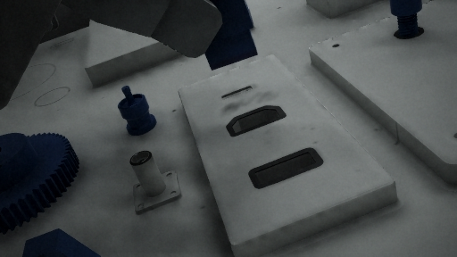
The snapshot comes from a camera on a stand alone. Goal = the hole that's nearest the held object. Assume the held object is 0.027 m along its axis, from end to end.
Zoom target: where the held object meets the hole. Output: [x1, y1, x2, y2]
[160, 0, 380, 220]
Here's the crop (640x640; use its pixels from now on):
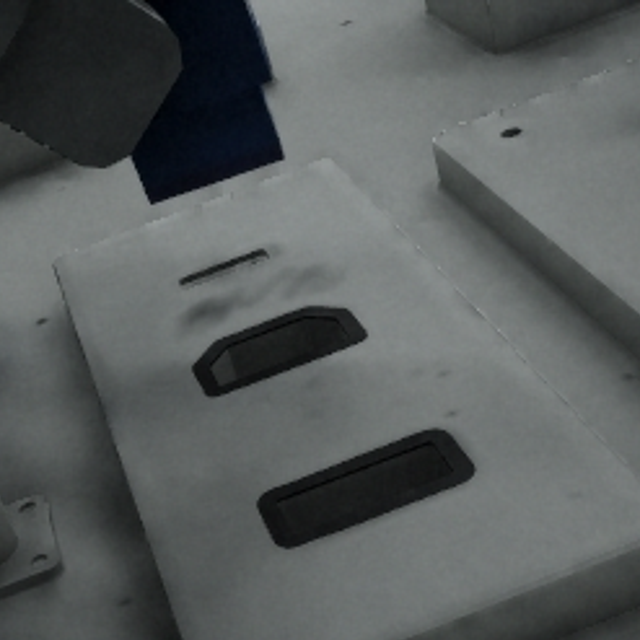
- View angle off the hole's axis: 60°
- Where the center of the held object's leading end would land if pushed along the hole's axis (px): (268, 341)
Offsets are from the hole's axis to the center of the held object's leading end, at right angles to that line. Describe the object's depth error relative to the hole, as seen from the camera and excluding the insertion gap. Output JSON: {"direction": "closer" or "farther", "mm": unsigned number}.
{"direction": "farther", "mm": 1.7}
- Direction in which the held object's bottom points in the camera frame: [0.33, 0.80, 0.50]
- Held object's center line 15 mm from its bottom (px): (175, 63)
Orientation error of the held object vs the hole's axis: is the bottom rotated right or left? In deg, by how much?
Right, 3°
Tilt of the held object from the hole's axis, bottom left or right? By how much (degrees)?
Right, 3°
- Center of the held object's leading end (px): (216, 170)
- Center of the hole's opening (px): (274, 345)
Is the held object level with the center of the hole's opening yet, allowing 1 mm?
No
